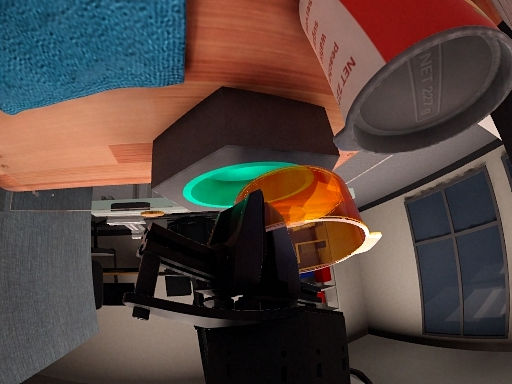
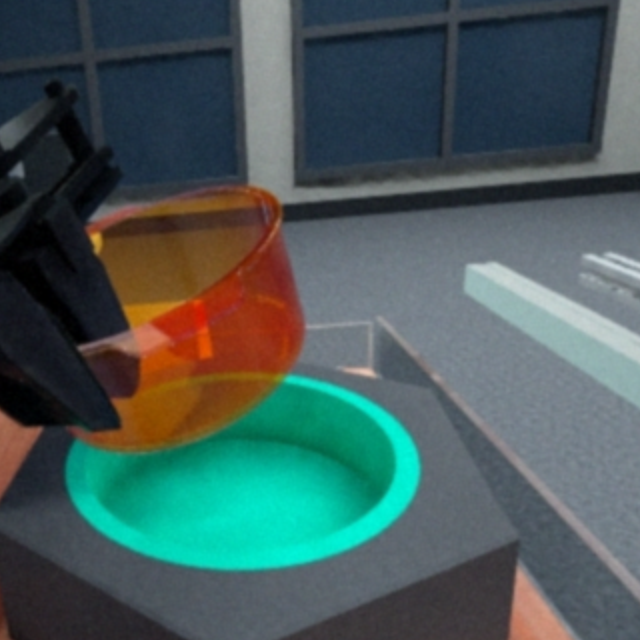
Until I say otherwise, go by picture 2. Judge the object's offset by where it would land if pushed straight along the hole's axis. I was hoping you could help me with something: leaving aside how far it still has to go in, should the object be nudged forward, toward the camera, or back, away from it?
forward

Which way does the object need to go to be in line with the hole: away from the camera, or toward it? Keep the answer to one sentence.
It needs to go toward the camera.

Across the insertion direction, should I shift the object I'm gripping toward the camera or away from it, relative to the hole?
I should shift it toward the camera.

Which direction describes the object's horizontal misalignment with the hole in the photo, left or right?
Left

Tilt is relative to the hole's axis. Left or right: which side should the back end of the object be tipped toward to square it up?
Right

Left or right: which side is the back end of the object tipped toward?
Left

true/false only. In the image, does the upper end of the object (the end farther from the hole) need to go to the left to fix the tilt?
false

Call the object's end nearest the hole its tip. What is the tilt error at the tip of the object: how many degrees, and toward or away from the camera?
9° away from the camera

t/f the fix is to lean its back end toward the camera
false
